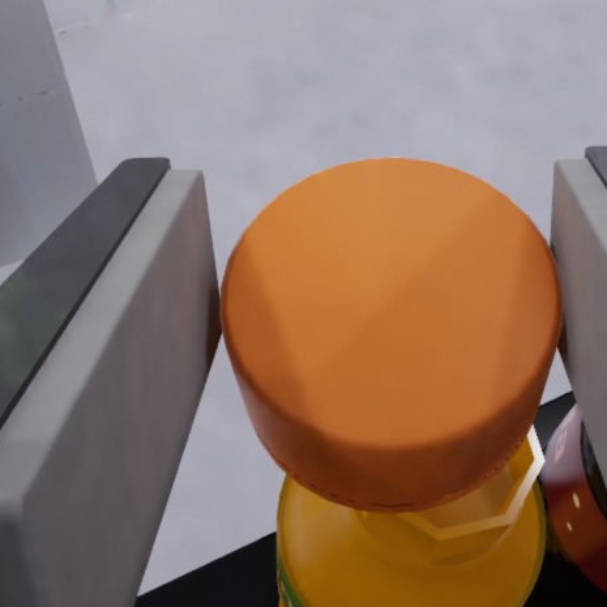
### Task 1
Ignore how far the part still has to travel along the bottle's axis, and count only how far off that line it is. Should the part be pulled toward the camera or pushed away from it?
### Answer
pushed
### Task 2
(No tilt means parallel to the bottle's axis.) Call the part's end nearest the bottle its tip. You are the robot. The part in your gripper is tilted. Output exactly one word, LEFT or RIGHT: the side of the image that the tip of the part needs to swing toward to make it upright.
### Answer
LEFT
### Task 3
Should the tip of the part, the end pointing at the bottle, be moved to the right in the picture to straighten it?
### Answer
No
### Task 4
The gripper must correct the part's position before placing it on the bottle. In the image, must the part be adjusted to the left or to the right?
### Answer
To the right
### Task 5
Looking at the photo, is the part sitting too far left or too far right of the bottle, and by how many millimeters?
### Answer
Too far left, 10.0 mm
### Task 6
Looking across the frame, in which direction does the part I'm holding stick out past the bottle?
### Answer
To the left.
